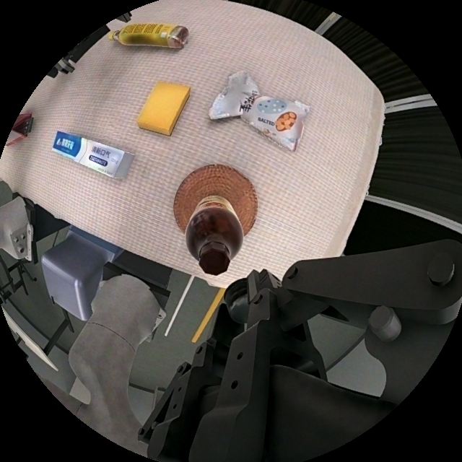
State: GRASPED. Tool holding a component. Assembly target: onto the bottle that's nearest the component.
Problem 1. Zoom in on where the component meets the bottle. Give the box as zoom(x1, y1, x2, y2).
zoom(160, 200, 300, 340)
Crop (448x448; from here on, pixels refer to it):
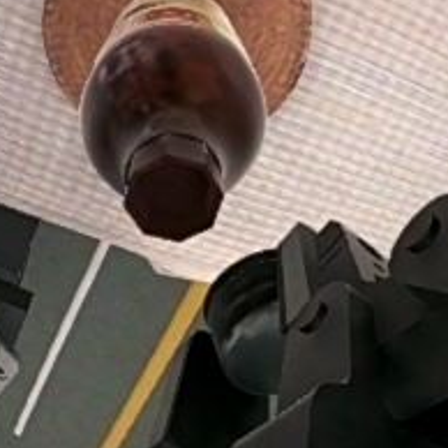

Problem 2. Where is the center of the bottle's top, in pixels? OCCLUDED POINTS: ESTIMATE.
(173, 201)

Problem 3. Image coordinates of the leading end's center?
(267, 299)

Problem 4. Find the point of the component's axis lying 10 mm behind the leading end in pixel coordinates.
(280, 329)

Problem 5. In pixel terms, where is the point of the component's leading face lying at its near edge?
(262, 249)

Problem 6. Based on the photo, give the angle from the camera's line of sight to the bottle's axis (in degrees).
29 degrees

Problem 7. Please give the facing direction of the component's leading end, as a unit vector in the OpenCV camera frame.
[-0.23, -0.35, 0.91]

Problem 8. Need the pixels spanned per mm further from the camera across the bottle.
3.7

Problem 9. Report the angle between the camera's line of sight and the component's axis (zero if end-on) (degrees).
46 degrees

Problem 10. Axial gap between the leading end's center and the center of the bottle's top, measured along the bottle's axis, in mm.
15.6 mm

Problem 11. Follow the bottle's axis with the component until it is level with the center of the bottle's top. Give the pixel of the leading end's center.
(257, 260)

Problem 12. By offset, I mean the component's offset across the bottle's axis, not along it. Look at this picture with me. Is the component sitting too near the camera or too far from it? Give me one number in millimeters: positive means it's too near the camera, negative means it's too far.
-20.7 mm

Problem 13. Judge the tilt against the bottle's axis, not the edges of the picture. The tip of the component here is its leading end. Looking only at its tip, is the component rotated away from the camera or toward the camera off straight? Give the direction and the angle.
Toward the camera, 4°

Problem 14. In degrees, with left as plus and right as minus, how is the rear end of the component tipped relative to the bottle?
-7°

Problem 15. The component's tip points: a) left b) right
a
